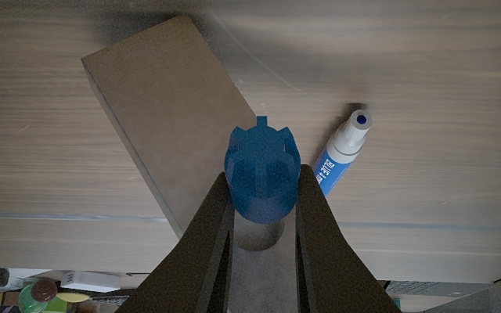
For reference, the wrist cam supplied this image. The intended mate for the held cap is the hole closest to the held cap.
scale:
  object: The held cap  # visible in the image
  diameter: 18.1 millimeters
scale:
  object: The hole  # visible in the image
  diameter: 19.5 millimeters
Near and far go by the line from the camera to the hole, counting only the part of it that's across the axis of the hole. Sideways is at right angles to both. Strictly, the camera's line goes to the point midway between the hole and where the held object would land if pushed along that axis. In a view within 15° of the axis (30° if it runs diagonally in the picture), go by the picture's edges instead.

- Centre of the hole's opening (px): (254, 220)
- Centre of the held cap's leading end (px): (264, 192)
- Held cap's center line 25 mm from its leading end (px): (261, 151)
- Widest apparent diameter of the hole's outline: 62 px
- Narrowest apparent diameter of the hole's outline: 59 px
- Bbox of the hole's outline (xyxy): [223, 191, 284, 251]
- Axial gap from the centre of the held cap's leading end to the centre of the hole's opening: 28 mm
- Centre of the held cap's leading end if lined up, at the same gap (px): (265, 193)
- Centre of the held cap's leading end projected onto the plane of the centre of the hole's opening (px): (253, 220)
